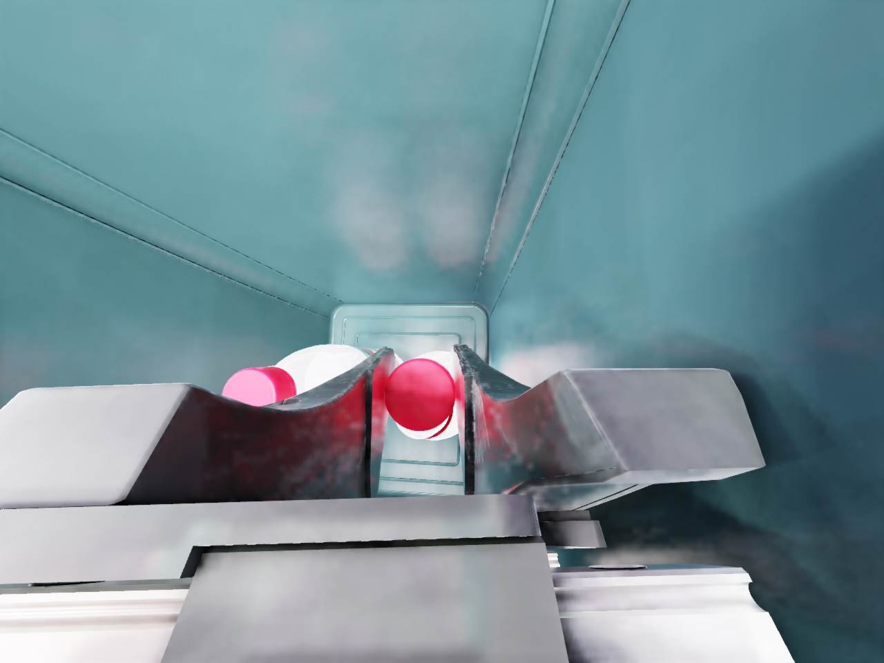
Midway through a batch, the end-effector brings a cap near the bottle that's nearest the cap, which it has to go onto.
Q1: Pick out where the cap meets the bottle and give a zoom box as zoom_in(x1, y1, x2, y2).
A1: zoom_in(340, 310, 500, 470)
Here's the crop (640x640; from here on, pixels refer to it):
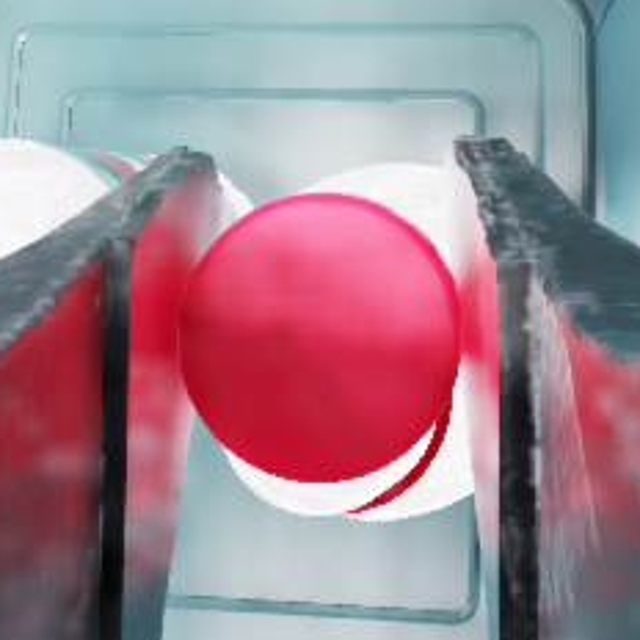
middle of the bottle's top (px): (315, 411)
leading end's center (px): (329, 324)
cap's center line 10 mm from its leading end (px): (321, 333)
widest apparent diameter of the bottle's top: 210 px
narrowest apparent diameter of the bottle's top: 200 px
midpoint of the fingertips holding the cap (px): (326, 117)
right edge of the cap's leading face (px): (463, 325)
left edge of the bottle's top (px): (214, 409)
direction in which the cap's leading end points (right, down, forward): [0.02, 0.12, 0.99]
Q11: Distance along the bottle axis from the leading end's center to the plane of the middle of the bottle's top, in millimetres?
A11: Hard to tell from nearly end-on: probably 0 to 10 mm. A side view would help.
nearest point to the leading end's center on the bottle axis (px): (310, 416)
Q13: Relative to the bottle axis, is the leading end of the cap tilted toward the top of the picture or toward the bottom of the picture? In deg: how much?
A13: down, 1 degree
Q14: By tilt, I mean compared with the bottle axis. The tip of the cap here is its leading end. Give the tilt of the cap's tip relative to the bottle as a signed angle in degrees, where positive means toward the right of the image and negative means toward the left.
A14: -5°
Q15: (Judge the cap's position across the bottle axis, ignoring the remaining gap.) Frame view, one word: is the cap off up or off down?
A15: up
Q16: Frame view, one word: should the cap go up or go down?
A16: down
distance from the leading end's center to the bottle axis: 10.9 mm
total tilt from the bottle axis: 5 degrees
